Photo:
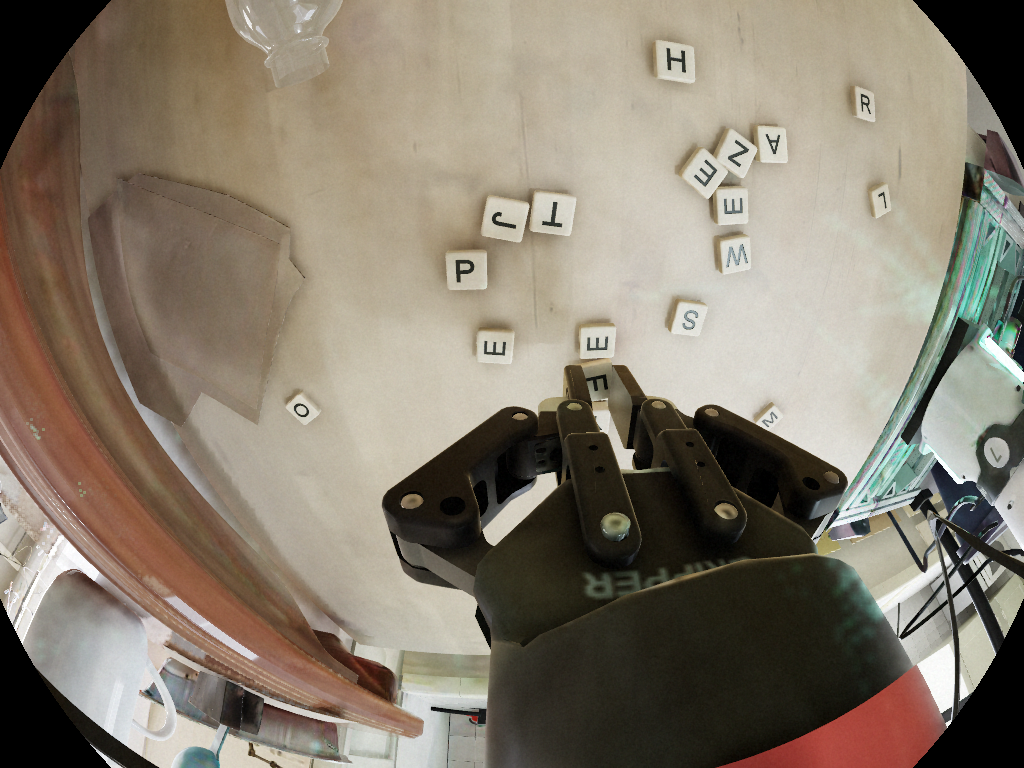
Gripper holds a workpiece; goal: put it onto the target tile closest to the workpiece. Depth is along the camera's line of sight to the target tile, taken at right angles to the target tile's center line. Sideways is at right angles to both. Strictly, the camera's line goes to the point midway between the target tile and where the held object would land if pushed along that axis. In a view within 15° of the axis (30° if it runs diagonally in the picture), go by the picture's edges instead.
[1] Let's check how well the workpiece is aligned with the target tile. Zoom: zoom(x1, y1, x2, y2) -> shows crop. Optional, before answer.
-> zoom(510, 280, 650, 420)
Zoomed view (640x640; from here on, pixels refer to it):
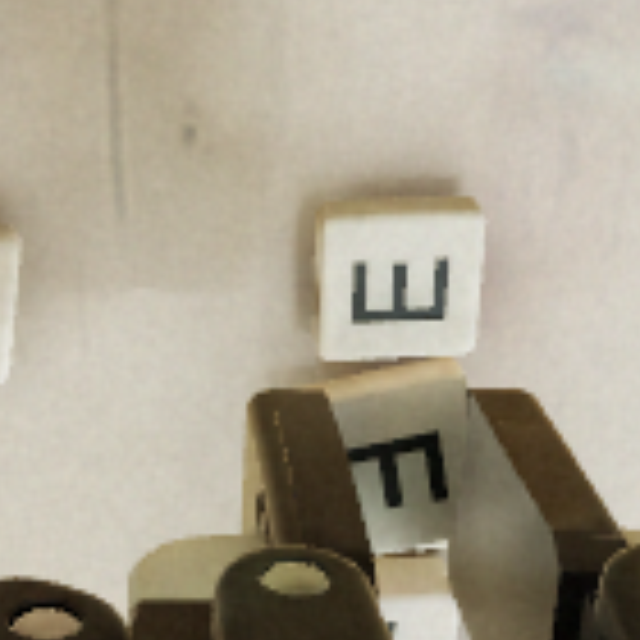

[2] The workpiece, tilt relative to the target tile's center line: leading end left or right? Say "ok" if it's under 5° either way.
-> ok

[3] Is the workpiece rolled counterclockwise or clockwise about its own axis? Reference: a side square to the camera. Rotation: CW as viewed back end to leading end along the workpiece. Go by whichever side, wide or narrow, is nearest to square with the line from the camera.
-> Clockwise

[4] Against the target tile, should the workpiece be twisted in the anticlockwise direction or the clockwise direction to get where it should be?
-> clockwise

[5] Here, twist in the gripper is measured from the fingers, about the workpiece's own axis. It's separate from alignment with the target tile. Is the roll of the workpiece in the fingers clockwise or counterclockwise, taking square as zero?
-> Counterclockwise
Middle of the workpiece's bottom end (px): [378, 454]
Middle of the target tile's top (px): [402, 288]
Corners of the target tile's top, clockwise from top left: [321, 216], [489, 210], [476, 357], [316, 365]
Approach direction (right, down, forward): [0.00, -0.56, 0.83]
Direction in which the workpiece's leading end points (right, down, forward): [0.03, -0.51, 0.86]
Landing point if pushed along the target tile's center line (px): [331, 311]
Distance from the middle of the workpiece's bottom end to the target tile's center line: 8 mm
